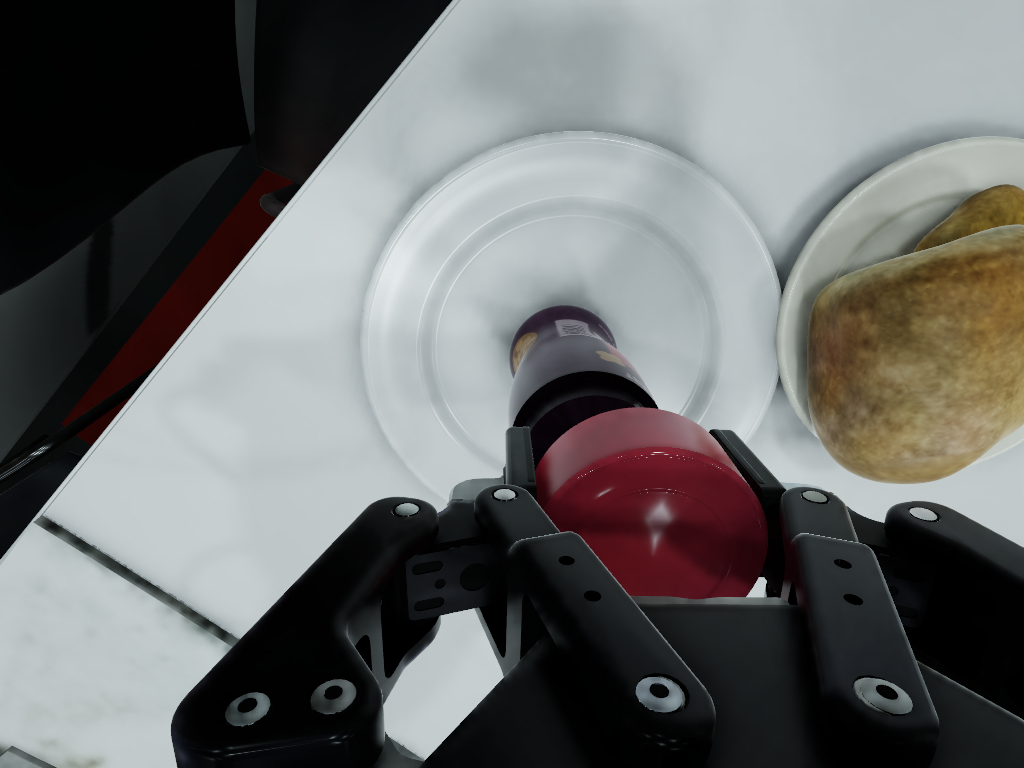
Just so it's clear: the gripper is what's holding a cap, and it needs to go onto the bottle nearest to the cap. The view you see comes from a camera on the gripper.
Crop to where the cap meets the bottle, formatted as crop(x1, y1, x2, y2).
crop(410, 340, 740, 670)
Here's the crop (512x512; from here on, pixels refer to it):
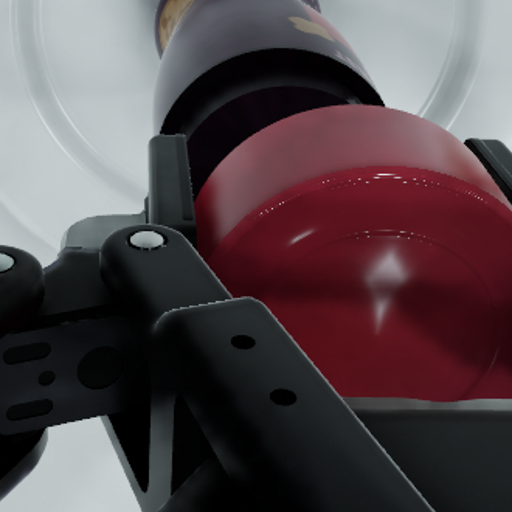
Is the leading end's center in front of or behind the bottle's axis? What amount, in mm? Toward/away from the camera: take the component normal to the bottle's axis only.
5 mm in front
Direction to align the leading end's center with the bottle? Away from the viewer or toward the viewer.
away
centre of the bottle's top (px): (283, 188)
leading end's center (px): (342, 250)
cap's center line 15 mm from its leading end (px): (362, 306)
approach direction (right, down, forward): [-0.01, -0.34, 0.94]
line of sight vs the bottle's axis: 28°
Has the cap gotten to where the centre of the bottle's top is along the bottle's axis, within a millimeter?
no
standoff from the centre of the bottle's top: 34 mm
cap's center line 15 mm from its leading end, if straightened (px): (362, 304)
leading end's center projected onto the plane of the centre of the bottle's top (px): (309, 157)
